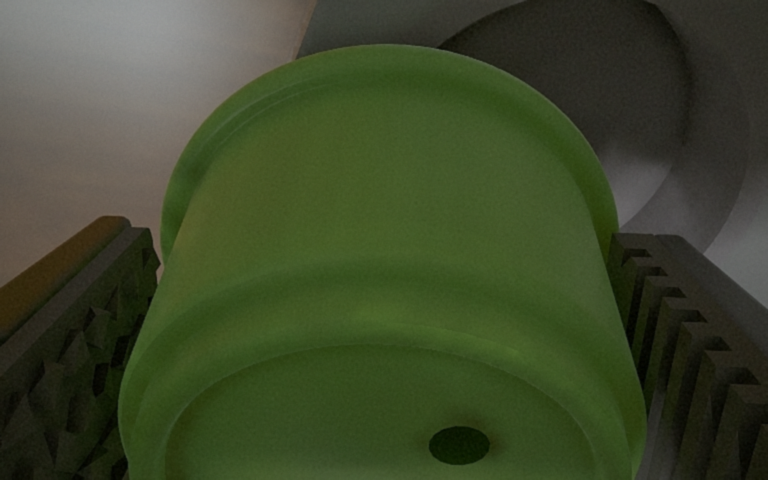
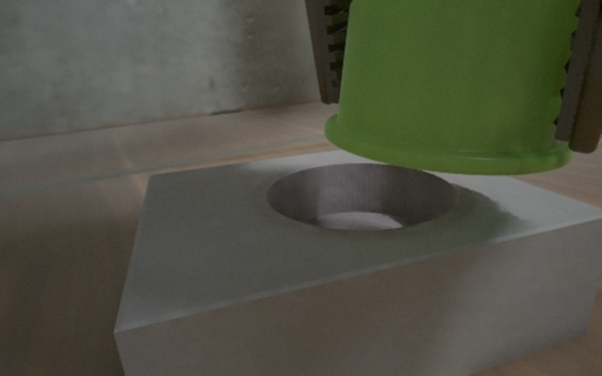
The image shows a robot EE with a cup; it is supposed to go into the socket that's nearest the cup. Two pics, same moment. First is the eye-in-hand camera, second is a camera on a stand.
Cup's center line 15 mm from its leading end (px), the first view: [384, 353]
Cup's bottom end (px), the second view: [436, 139]
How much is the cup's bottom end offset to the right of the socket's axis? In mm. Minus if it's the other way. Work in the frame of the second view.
19
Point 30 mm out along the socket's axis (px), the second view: [358, 80]
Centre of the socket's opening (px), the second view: [358, 188]
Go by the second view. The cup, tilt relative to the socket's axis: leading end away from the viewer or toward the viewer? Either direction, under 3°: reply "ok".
ok
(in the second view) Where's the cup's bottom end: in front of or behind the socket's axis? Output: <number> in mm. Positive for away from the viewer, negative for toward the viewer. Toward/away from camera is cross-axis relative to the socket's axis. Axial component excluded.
-15
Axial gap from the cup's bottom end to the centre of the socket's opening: 18 mm
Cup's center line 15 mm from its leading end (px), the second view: [447, 68]
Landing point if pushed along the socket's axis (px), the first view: [382, 184]
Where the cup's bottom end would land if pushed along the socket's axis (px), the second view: [431, 212]
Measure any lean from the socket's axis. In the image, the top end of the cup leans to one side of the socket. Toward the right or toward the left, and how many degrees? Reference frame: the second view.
Toward the right, 4°
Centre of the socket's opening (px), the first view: [553, 191]
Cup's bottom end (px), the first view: [388, 259]
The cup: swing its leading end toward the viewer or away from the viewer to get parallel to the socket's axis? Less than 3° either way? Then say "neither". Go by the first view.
neither
